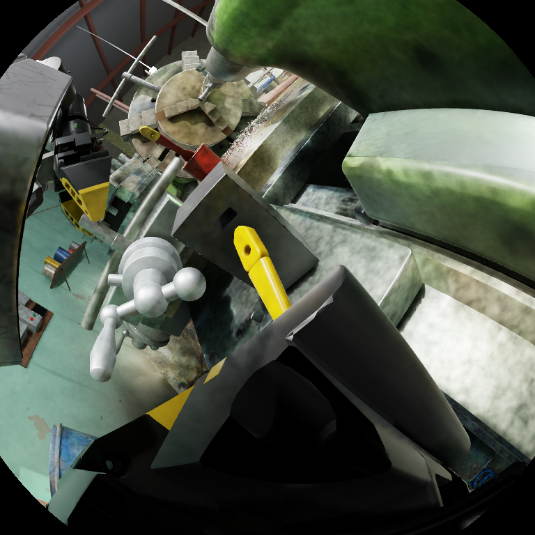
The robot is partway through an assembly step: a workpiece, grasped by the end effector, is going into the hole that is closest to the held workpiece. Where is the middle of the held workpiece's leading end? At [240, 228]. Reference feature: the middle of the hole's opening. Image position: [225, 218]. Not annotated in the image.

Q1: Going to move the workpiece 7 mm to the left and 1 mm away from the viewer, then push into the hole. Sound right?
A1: No. Swing the workpiece's back end 8 degrees to the left and 17 degrees toward the viewer, pivoting on its leading end. Twist it 15 degrees clockwise, as seen from its back end. Then make that move, and guide it straight in.

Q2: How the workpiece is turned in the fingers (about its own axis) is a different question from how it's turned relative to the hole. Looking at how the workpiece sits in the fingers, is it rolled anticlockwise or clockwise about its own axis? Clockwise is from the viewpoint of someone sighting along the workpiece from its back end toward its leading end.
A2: anticlockwise
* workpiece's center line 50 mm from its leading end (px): [279, 307]
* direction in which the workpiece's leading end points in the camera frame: [-0.40, -0.76, 0.51]
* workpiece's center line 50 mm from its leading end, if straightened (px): [259, 292]
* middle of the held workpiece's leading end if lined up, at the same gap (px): [228, 232]
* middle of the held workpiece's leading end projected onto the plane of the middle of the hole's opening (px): [236, 214]
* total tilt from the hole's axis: 19 degrees
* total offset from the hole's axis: 7 mm
